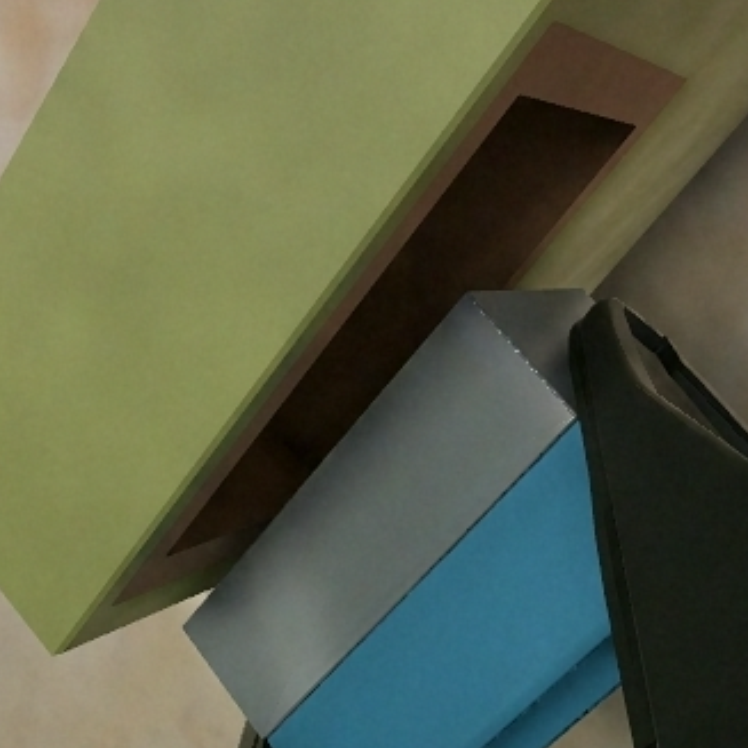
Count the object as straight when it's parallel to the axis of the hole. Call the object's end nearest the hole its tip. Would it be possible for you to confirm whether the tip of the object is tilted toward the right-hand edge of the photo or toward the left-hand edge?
It is tilted toward the right-hand edge.
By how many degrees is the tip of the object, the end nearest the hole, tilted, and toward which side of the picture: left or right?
2.9° to the right
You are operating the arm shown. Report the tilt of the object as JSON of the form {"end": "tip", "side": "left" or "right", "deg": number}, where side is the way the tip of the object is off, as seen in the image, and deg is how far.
{"end": "tip", "side": "right", "deg": 2.9}
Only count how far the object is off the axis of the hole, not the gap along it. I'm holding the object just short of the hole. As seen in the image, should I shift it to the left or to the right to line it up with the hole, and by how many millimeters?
To the right, 12.1 mm
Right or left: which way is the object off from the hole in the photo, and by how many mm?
Left, 12.1 mm
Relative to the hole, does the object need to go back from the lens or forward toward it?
Forward toward the lens, 21.7 mm.
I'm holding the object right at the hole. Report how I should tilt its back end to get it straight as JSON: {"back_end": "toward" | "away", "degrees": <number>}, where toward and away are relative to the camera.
{"back_end": "away", "degrees": 2.3}
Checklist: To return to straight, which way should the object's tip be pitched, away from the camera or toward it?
The tip should be pitched 2.3° toward the camera.
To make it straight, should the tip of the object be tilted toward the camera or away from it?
The tip should be tilted 2.3° toward the camera.
